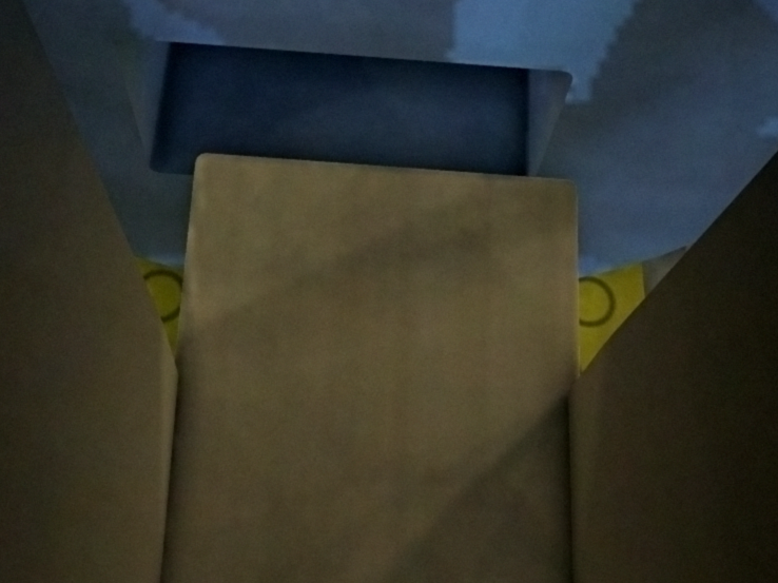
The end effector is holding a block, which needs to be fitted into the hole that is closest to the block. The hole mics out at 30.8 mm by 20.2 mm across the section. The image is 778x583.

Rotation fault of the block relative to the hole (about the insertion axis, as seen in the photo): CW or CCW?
CW

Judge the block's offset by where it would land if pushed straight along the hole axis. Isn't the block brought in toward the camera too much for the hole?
Yes

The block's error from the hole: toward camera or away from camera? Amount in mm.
Toward camera, 0.7 mm.

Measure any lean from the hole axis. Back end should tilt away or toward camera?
toward

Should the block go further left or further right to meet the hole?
left

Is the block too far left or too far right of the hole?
right

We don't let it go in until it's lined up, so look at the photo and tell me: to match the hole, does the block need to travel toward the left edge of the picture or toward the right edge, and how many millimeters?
Toward the left edge, 3.1 mm
